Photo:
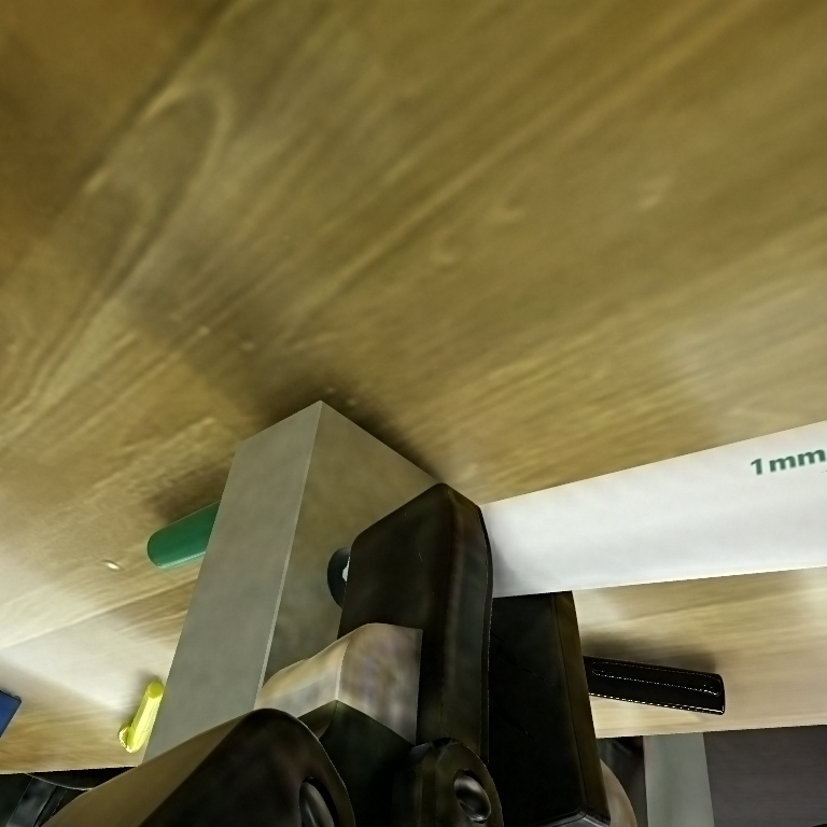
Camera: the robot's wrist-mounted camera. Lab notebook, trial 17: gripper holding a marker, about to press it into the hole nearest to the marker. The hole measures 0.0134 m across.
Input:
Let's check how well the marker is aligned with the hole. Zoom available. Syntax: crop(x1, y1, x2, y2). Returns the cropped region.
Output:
crop(270, 510, 390, 630)
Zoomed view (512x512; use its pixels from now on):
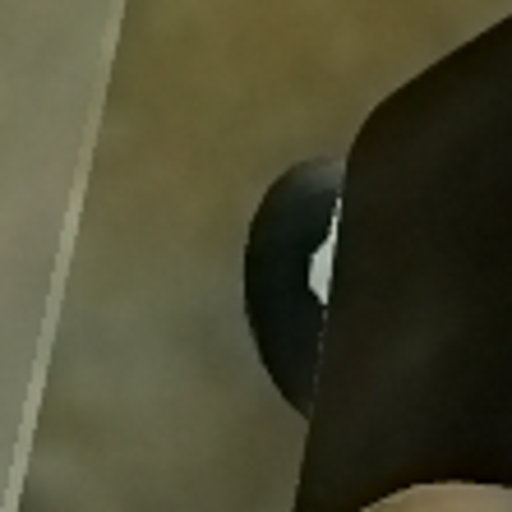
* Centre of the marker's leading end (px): (323, 276)
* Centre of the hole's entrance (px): (348, 295)
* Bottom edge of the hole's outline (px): (383, 437)
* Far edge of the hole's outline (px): (440, 268)
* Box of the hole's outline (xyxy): [242, 154, 447, 440]
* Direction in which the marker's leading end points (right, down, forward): [-0.67, 0.28, 0.69]
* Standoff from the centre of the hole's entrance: 2.4 mm
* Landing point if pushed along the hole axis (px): (287, 286)
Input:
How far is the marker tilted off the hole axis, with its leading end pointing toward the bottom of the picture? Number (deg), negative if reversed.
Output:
-4
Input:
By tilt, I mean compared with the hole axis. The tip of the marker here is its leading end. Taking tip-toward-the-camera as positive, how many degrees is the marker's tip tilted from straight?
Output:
-9 degrees
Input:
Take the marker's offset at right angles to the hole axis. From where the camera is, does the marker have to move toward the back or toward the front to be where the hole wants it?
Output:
back
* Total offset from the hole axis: 4.0 mm
